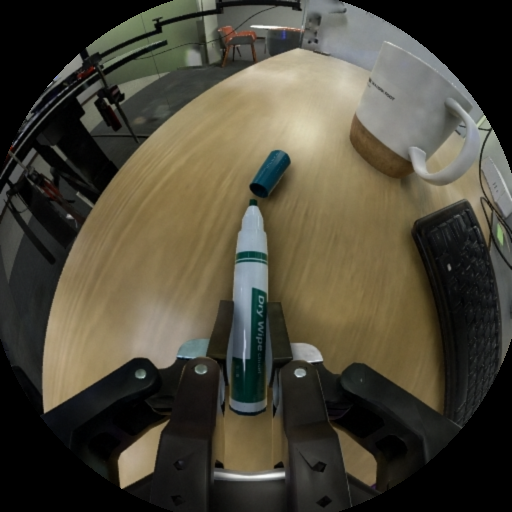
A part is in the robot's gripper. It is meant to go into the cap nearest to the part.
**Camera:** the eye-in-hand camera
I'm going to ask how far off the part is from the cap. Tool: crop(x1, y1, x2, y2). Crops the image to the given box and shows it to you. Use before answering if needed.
crop(190, 160, 290, 260)
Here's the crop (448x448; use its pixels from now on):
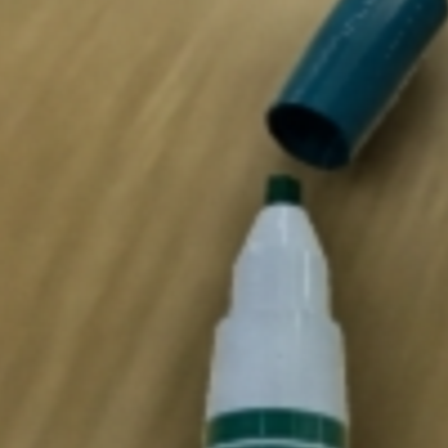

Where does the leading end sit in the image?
(280, 173)

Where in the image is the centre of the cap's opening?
(307, 137)

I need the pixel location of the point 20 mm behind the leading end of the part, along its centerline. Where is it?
(276, 302)

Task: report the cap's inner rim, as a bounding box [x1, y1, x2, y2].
[267, 104, 348, 168]

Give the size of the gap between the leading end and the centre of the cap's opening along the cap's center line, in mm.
7.9 mm

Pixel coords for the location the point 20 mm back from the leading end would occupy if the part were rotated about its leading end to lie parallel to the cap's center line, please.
(208, 287)

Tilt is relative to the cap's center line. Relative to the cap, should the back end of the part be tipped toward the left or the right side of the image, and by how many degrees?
Toward the left side, 25 degrees

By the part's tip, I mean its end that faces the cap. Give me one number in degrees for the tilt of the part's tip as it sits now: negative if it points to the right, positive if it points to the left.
+25°

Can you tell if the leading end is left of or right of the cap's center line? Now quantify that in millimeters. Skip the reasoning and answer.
Left, 0.4 mm
